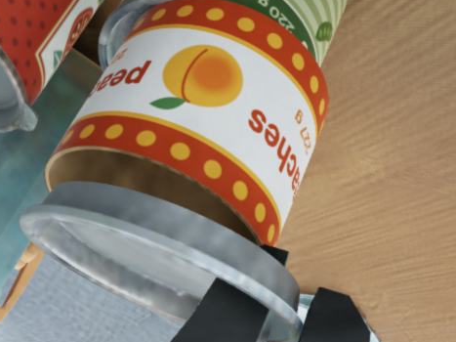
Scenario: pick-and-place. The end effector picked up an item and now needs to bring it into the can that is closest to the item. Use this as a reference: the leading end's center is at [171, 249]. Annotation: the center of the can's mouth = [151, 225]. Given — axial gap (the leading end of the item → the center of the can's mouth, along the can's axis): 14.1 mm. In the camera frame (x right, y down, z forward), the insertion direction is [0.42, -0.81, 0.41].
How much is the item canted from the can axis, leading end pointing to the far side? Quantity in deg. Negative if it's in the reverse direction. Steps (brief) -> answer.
If it were straight, the item would be seen about 66° from end-on
It's seen about 75° from end-on
Its tail end leans 75 - 66 = 9° to the far side, so its leading end points to the near side
So: -9
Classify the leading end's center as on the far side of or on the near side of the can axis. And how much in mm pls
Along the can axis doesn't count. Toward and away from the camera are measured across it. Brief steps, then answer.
Leading end at [171, 249], can at [151, 225]
Gap along the axis ≈ 14.1 mm
Pushed straight in, it lands at [195, 200]
Its miss has a component of 41.5 px to the near side
Scale that way ≈ 1.76 px/mm
Offset = 41.5 / 1.76 = 23.6 mm
So: near side, 23.6 mm
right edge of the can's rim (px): [256, 277]
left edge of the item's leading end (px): [50, 196]
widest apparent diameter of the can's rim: 233 px
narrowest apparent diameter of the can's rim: 99 px
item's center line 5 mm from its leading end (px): [162, 269]
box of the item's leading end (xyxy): [50, 180, 301, 305]
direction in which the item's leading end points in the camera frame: [0.39, -0.88, 0.28]
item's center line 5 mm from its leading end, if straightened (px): [162, 267]
